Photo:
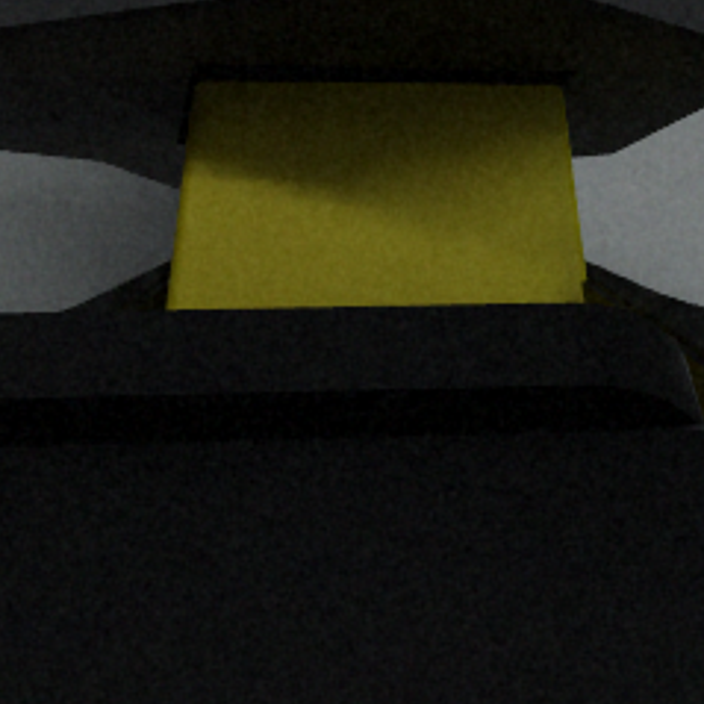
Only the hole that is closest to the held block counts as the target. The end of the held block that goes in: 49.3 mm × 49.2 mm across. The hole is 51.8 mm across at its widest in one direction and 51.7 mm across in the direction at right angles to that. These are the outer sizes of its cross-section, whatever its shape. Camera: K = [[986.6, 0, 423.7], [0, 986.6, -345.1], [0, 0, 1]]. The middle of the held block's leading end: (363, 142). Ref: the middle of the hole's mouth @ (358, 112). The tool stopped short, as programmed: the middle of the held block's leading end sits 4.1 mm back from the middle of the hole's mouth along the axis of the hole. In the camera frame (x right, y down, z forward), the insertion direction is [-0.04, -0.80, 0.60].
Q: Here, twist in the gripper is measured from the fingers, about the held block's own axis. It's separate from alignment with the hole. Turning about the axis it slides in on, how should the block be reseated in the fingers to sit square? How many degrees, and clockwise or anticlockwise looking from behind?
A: 6 degrees anticlockwise

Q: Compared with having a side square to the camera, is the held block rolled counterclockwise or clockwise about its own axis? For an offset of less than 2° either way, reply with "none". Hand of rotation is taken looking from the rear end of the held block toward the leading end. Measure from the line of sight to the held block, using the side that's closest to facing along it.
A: Clockwise

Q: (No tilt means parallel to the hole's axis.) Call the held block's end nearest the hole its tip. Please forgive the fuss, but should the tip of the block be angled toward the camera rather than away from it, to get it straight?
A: Yes

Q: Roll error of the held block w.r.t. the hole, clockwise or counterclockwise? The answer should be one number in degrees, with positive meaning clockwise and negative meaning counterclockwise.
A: -5

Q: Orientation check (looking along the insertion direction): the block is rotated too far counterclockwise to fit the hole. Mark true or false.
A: True
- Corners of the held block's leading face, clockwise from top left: (194, 73), (563, 80), (492, 195), (197, 194)
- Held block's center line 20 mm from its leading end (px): (363, 298)
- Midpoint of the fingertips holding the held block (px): (365, 281)
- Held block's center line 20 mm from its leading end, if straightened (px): (363, 301)
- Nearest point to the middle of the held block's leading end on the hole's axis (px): (358, 142)
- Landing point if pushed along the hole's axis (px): (363, 112)
